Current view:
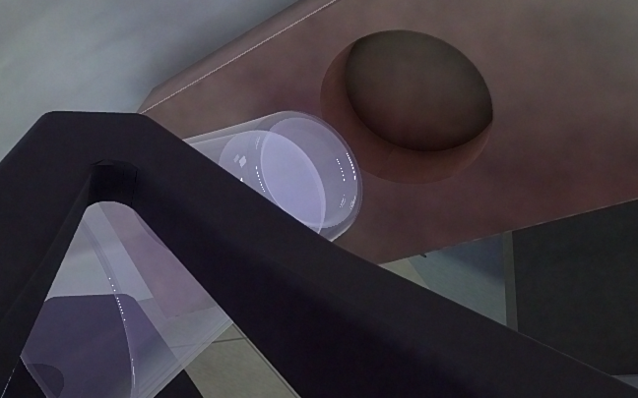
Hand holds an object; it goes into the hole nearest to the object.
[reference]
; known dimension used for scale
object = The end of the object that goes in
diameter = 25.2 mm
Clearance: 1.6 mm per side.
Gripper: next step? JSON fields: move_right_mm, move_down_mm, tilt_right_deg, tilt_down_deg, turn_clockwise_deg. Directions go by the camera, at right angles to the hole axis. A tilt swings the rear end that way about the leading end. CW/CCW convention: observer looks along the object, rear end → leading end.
{"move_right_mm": 12.6, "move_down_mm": -12.4, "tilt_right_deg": 15, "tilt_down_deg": 2, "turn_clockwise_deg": 0}
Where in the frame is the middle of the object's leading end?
[305, 172]
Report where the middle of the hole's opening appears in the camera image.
[400, 109]
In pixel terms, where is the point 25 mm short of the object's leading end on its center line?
[211, 221]
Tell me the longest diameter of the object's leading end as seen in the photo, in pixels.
136
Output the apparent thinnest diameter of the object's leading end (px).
102
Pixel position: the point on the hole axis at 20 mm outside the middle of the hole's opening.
[368, 154]
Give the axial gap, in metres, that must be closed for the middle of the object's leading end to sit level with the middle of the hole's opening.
0.0087 m
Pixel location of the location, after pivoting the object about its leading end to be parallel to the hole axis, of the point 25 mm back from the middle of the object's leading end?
[246, 242]
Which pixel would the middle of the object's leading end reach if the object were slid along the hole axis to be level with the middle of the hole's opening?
[321, 153]
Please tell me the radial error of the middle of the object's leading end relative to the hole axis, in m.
0.0177
